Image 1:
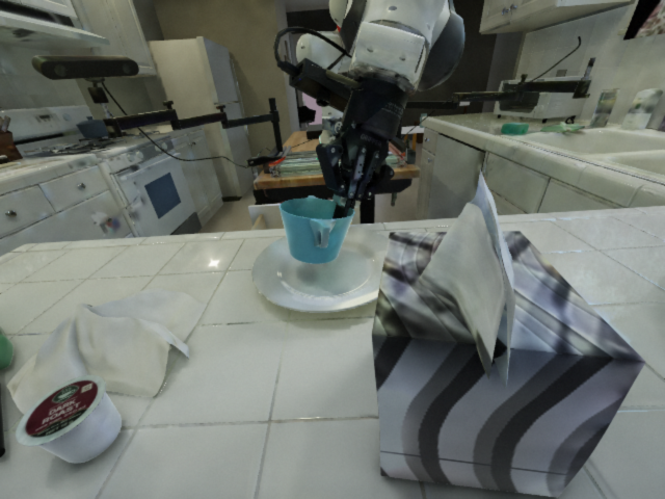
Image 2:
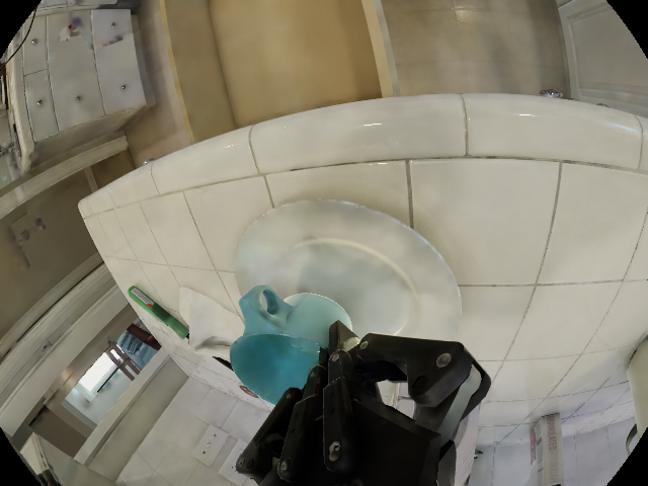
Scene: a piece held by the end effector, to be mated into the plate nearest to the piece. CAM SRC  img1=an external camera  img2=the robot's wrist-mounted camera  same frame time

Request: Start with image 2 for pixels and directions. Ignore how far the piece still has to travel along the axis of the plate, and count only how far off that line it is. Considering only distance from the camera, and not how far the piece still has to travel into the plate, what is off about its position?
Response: It is too far from the camera

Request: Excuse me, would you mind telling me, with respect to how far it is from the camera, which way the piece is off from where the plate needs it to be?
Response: Too far from the camera

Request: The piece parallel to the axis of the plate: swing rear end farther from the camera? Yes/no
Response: Yes

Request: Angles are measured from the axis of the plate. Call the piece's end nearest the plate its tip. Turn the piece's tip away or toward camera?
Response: toward

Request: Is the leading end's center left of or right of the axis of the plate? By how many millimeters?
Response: Left, 14 mm

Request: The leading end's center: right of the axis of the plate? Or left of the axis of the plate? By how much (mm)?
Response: Left, 14 mm

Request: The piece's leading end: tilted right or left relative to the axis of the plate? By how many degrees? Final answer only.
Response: Left, 5°

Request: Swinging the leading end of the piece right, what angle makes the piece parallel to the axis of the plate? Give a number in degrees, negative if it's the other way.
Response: 5
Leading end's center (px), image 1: (314, 253)
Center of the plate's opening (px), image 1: (327, 258)
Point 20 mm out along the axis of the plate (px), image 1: (325, 246)
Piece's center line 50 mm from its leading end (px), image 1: (316, 219)
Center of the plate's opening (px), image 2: (335, 313)
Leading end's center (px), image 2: (313, 322)
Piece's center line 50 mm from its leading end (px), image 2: (297, 365)
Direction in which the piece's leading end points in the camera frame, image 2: [0.21, -0.40, 0.89]
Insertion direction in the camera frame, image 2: [0.33, -0.52, 0.79]
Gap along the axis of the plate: 11 mm
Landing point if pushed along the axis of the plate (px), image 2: (318, 313)
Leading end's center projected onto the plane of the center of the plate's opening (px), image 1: (314, 260)

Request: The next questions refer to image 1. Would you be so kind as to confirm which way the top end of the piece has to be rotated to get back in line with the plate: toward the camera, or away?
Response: Toward

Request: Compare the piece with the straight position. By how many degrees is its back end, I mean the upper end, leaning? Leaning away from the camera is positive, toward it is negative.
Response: +6°

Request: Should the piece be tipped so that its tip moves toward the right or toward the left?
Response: Its tip should move toward the right.

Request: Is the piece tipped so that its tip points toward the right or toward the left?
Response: Its tip points toward the left.
